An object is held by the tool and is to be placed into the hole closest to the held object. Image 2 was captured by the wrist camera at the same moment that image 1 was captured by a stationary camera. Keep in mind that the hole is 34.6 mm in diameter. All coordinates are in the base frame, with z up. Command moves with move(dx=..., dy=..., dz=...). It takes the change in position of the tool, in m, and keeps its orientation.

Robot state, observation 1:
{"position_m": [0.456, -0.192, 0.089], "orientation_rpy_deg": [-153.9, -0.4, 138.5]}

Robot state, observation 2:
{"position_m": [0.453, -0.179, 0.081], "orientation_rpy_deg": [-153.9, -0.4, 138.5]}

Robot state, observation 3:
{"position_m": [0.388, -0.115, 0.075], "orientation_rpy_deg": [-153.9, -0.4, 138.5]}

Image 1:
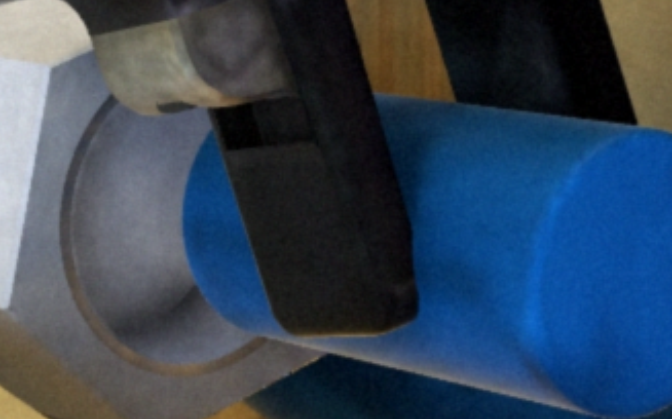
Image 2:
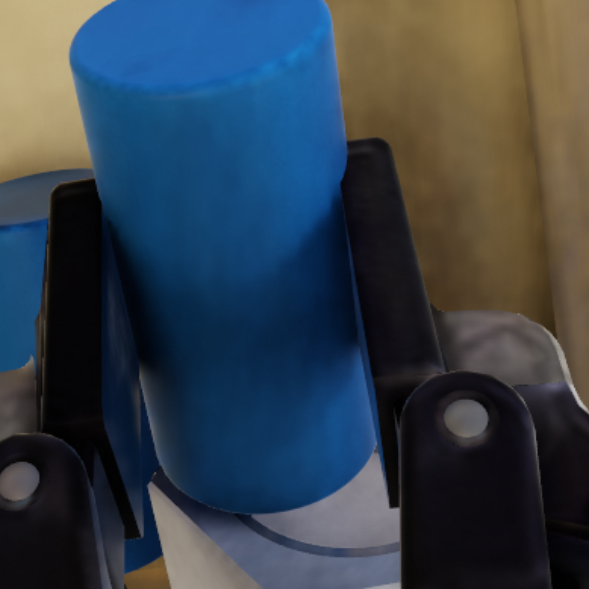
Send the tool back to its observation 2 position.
move(dx=0.065, dy=-0.064, dz=0.006)

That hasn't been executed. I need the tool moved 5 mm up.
move(dx=0.000, dy=0.000, dz=0.005)
